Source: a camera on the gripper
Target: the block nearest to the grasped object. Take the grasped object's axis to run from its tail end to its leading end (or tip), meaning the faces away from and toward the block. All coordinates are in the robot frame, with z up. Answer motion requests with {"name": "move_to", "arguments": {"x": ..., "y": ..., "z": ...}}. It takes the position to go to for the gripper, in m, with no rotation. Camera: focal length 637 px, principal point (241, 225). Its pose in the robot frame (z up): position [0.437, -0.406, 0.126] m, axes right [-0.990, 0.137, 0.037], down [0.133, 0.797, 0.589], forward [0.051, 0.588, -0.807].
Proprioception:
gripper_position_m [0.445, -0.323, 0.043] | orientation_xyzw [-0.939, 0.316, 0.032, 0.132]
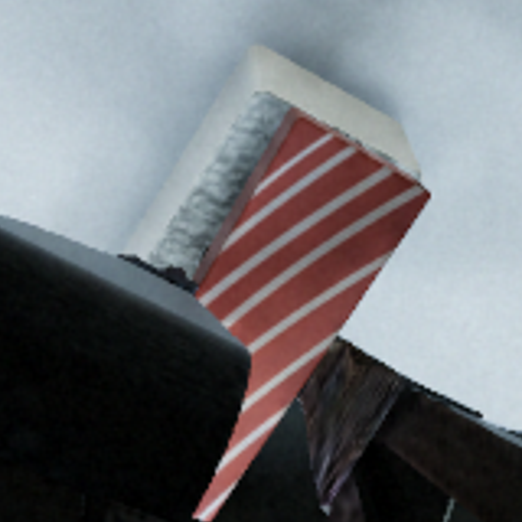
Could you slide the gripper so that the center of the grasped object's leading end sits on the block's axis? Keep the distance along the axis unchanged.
{"name": "move_to", "arguments": {"x": 0.445, "y": -0.323, "z": 0.043}}
